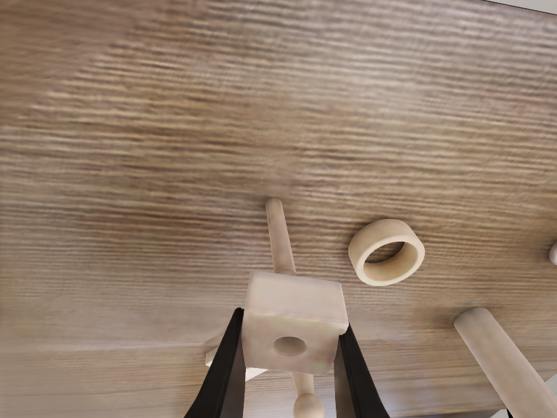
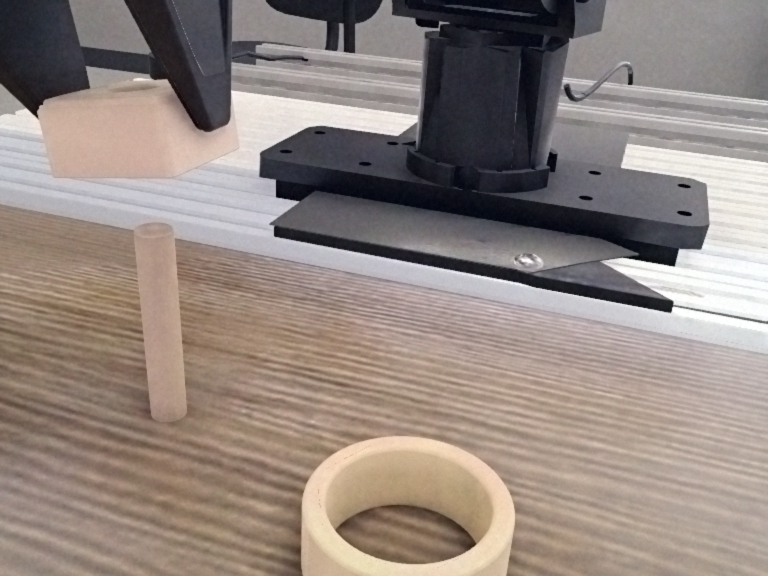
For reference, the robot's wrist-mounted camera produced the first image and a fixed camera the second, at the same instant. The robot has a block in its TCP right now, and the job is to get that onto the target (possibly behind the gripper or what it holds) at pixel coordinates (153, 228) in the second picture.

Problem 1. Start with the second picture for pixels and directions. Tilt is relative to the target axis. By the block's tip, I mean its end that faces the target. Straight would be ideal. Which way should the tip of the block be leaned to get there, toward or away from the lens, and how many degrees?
Away from the lens, 6°
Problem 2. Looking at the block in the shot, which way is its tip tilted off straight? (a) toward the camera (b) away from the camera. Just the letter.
a
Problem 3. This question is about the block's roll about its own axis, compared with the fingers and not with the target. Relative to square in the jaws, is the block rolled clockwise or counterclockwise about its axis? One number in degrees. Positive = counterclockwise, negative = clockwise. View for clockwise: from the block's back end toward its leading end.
-10
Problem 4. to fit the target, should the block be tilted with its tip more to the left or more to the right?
left
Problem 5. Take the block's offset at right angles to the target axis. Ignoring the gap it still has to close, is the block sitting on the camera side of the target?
No
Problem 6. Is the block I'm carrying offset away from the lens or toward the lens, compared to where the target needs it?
It's offset away from the lens.
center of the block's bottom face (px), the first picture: [290, 304]
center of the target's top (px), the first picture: [285, 276]
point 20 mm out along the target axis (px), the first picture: [293, 321]
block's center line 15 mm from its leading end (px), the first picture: [289, 345]
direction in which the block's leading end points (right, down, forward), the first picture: [0.04, -0.54, 0.84]
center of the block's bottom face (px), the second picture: [151, 162]
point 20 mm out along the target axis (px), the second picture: [146, 140]
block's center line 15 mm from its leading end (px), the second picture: [137, 91]
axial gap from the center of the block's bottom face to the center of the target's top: 14.7 mm
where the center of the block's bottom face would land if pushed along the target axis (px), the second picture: [156, 225]
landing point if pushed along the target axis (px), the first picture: [284, 272]
